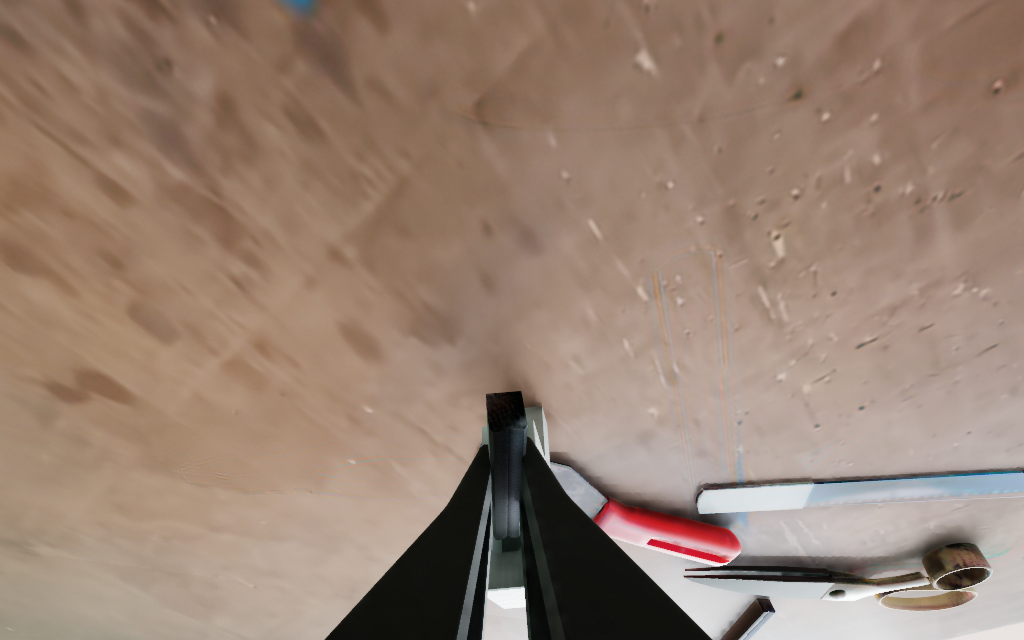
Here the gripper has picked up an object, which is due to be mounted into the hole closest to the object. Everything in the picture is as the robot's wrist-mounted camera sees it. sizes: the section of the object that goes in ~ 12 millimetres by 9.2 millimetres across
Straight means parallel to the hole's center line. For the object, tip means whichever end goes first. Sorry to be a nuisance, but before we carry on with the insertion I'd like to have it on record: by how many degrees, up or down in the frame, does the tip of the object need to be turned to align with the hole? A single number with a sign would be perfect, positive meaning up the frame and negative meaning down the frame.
+7.5°
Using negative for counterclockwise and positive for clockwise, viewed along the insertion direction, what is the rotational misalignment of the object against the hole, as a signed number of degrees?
-5.3°
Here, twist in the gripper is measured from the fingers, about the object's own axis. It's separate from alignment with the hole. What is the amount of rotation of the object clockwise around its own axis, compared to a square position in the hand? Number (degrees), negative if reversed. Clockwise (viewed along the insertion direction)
-6.1
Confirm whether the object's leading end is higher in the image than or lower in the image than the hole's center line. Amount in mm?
Higher, 3 mm
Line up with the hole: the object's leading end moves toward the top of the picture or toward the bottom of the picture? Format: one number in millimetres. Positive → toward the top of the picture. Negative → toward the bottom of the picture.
-3
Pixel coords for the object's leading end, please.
[505, 520]
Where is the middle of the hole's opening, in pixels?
[505, 530]
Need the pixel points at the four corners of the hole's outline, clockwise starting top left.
[490, 511], [519, 508], [521, 550], [490, 553]
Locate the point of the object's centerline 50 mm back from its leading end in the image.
[506, 431]
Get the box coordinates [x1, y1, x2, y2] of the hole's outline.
[490, 508, 521, 553]
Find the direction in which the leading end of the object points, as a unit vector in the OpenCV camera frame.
[-0.02, 0.79, 0.62]
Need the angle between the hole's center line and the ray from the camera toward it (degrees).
18.8°
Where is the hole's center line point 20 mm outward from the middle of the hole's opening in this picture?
[491, 510]
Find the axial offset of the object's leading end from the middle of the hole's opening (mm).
2 mm
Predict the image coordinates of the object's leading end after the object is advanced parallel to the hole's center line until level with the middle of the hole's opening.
[506, 521]
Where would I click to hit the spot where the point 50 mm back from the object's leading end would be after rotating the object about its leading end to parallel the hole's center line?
[464, 457]
